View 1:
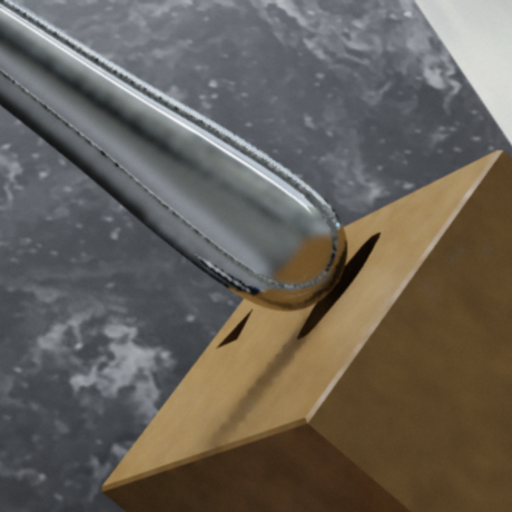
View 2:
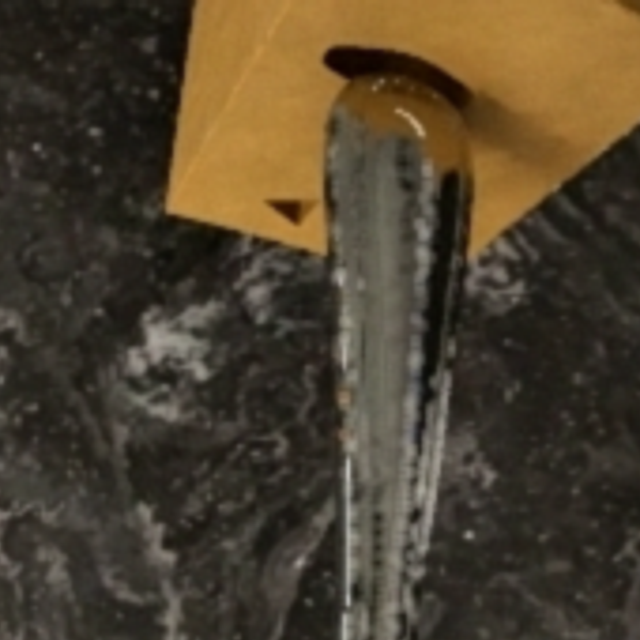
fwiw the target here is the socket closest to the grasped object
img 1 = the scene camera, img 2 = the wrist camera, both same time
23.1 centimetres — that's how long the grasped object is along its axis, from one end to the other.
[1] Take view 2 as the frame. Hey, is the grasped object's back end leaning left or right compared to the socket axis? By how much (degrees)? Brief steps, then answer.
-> Leading end at [400, 79]
50 mm back along its center line: [394, 372]
If it were straight, that would be at [386, 351]
The difference has a component of 8.8 px right
At about 7.66 px/mm, that's 8.8 / 7.66 = 1.1 mm
Its back end leans asin(1.1 / 50) = 1° that way, so its leading end points left
Final answer: Right, 1 degree

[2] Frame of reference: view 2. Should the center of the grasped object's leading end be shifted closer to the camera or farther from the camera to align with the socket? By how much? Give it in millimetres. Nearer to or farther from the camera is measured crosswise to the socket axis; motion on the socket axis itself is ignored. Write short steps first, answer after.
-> View 2: leading end at [400, 79], socket at [399, 77]
View 1: leading end at [336, 283], socket at [339, 285]
Let g be the gap along the axis, d the offset away from view 2's camera, and s the offset to the right in view 2
s ≈ 0.2 mm
In view 2 it looks 0.4 mm out along the axis: 0.74 g + 0.68 d = 0.4
In view 1 it looks 0.6 mm out along the axis: 0.98 g + 0.14 d - 0.16 s = 0.6
Solving: g = 0.7 mm, d = -0.1 mm
Final answer: Farther, 0.1 mm

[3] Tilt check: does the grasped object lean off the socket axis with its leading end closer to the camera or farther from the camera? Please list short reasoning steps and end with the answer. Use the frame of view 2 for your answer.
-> If it were straight, the grasped object would be seen about 48° from end-on
It's seen about 55° from end-on
Its back end leans 55 - 48 = 7° farther from the camera, so its leading end points closer to the camera
Final answer: Closer

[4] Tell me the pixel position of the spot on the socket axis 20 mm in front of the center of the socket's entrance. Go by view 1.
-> [244, 201]

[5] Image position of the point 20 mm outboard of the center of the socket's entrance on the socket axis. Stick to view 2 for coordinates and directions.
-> [395, 174]

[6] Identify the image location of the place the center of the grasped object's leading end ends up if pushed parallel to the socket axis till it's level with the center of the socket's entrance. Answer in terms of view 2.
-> [400, 77]

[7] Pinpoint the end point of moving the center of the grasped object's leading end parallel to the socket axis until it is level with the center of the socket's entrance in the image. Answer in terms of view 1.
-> [339, 285]

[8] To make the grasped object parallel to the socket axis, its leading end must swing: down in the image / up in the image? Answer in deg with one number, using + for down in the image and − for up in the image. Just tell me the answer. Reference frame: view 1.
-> 6

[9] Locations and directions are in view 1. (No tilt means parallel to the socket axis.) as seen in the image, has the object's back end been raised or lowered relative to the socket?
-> it's been lowered.
